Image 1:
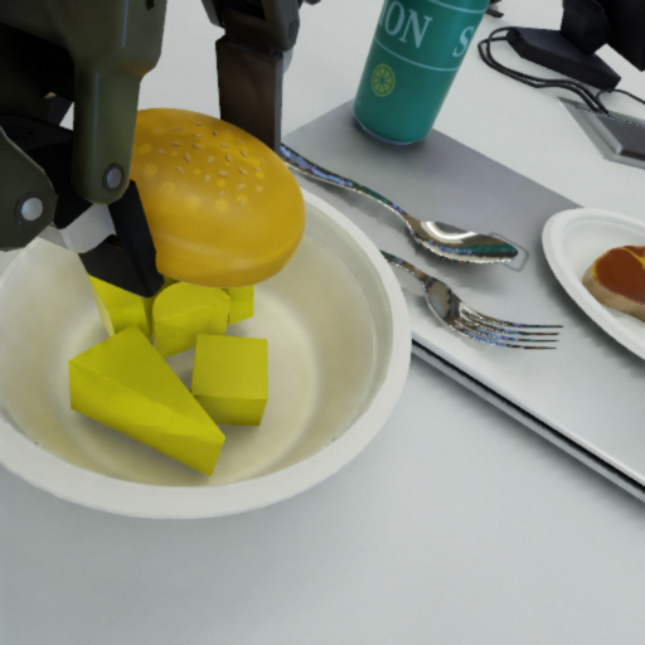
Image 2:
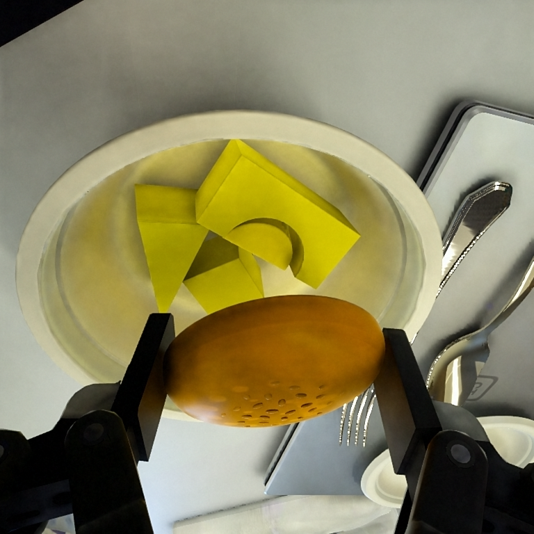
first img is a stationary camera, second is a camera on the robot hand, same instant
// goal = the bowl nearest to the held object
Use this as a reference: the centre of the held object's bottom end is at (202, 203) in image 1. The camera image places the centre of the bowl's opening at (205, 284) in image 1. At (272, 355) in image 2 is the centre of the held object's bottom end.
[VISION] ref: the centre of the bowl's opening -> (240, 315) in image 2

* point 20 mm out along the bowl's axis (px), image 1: (208, 241)
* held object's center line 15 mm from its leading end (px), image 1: (213, 166)
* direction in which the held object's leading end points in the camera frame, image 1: [-0.43, 0.55, 0.72]
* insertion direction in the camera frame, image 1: [-0.24, 0.61, 0.75]
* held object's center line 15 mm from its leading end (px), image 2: (279, 400)
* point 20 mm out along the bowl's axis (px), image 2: (243, 357)
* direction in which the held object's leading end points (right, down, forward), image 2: [-0.13, -0.77, 0.62]
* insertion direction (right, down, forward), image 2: [-0.10, -0.64, 0.77]
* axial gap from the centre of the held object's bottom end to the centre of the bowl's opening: 25.6 mm
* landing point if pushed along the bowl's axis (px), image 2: (264, 300)
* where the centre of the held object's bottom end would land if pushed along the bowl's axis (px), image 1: (199, 260)
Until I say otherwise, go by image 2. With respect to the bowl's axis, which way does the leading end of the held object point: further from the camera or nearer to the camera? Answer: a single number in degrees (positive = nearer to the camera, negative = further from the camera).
+11.2
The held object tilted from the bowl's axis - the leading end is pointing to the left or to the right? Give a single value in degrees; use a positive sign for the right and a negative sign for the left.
-1.4
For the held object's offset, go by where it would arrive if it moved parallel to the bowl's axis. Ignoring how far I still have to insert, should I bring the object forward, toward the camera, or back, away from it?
I should bring it back.
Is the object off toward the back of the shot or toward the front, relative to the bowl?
Toward the front
